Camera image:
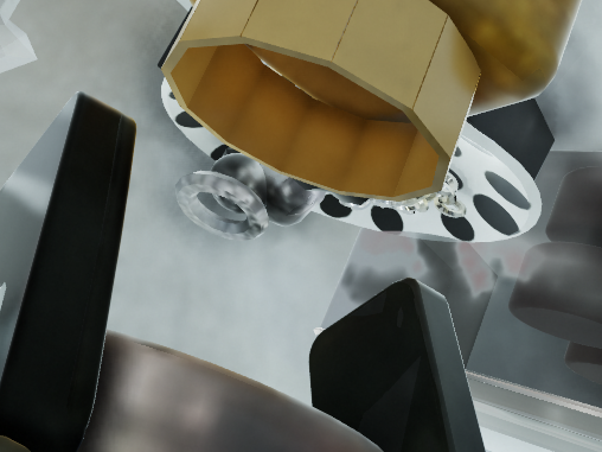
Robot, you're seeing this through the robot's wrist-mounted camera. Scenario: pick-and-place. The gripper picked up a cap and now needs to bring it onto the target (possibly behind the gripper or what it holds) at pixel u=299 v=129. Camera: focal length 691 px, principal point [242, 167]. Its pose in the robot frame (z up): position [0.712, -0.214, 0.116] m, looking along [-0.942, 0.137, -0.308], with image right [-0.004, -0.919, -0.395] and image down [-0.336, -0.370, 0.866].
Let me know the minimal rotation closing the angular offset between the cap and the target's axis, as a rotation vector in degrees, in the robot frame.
[-4, -8, 0]
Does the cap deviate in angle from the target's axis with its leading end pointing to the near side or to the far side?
far side
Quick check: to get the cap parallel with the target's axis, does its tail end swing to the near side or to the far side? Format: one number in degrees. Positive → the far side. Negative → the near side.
+8
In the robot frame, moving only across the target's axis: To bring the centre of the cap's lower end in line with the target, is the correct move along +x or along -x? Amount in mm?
0.3 mm +x
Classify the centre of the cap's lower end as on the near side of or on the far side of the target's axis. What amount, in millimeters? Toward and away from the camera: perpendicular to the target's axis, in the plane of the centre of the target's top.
0.1 mm to the far side
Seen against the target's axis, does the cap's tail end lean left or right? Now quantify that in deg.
4 deg right
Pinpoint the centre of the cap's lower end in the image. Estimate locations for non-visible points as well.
[209, 395]
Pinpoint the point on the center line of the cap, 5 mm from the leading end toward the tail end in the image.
[193, 440]
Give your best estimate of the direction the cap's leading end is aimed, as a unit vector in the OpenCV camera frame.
[0.32, -0.84, 0.44]
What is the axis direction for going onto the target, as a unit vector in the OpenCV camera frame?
[0.39, -0.87, 0.31]
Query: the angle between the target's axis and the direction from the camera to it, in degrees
67
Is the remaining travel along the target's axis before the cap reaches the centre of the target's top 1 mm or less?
no
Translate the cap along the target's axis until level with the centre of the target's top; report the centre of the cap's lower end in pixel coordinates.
[318, 138]
